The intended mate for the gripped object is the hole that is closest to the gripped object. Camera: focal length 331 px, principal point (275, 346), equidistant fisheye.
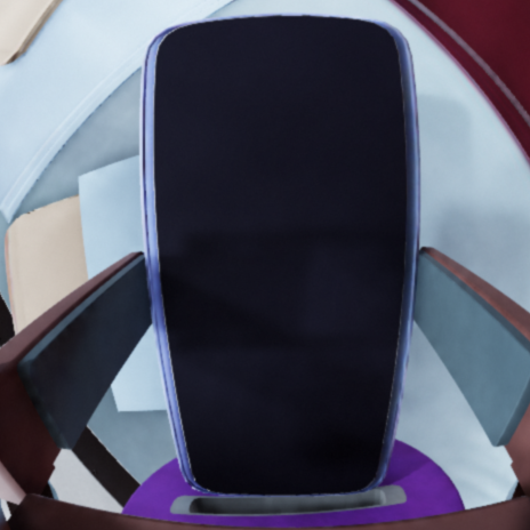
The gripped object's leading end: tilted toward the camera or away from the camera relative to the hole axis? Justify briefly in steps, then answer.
Leading end at (284, 491)
50 mm back along its center line: (283, 377)
If it were straight, that would be at (270, 371)
The difference has a component of 6.4 px toward the camera
At about 1.02 px/mm, that's 6.4 / 1.02 = 6.3 mm
Its tail end leans asin(6.3 / 50) = 7° that way, so its leading end points away from the camera
Answer: Away
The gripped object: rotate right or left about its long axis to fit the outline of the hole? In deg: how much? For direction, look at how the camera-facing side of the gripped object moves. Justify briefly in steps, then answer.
Across its leading end, its midline runs from (202, 488) to (366, 487)
Matched to the hole, that would run from (202, 487) to (367, 489)
So it's rolled about 1° right
Answer: 1 degree left
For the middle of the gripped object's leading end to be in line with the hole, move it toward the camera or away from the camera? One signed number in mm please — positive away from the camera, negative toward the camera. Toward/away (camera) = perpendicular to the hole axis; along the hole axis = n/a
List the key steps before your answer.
Leading end at (284, 491), hole at (285, 504)
Gap along the axis ≈ 5.4 mm
Pushed straight in, it lands at (285, 501)
Its miss has a component of 3.5 px away from the camera
Scale that way ≈ 1.61 px/mm
Offset = 3.5 / 1.61 = 2.2 mm
Answer: -2.2
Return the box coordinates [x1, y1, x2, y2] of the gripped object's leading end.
[201, 481, 366, 498]
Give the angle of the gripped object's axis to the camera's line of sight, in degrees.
44
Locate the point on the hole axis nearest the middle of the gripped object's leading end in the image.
(284, 494)
